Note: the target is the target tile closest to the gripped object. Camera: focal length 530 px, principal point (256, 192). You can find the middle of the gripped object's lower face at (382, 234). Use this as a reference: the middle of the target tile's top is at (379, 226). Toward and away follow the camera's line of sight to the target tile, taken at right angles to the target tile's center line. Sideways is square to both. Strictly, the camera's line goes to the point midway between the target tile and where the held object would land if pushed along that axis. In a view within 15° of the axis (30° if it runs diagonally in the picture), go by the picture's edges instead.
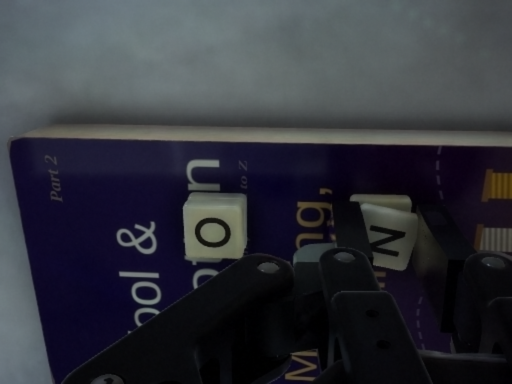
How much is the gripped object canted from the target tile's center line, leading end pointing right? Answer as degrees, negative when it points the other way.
1
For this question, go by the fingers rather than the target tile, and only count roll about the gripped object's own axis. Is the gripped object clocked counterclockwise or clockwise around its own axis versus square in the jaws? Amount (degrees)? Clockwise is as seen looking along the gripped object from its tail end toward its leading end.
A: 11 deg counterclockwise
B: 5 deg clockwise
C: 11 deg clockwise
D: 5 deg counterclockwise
C
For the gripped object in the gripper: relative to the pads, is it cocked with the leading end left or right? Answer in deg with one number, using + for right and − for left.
0
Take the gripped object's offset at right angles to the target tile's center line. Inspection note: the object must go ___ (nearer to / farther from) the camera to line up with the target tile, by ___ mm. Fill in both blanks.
Nearer to, 2.4 mm
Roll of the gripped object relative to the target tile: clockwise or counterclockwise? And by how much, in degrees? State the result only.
clockwise, 11 deg
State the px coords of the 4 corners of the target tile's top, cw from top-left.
(350, 198), (413, 199), (407, 254), (347, 252)
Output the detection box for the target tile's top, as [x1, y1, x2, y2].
[347, 198, 413, 254]
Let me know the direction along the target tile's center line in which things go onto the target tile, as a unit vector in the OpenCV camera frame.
[0.07, -0.37, 0.93]
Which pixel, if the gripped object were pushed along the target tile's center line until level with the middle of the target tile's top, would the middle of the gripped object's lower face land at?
(382, 233)
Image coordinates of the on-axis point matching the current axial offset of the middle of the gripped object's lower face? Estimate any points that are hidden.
(380, 228)
